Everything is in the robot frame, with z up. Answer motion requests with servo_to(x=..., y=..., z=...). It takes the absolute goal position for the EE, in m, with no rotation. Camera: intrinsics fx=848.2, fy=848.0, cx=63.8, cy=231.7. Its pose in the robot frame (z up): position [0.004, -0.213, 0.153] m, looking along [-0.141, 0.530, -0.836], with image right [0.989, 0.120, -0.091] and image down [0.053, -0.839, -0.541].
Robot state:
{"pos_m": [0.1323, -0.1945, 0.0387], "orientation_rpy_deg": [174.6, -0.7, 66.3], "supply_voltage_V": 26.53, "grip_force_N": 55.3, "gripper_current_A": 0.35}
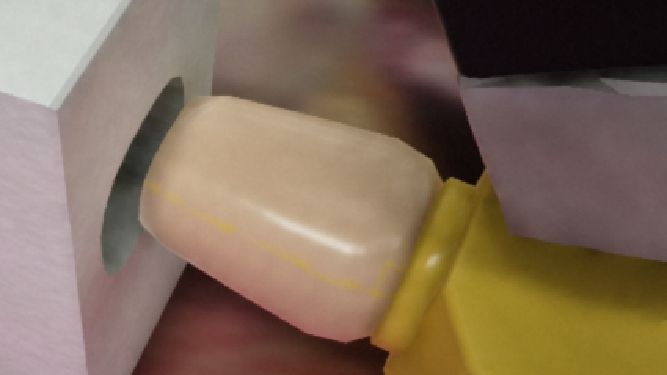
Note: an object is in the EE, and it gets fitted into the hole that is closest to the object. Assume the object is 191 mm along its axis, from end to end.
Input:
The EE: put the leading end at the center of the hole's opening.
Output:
servo_to(x=0.1300, y=-0.1985, z=0.0393)
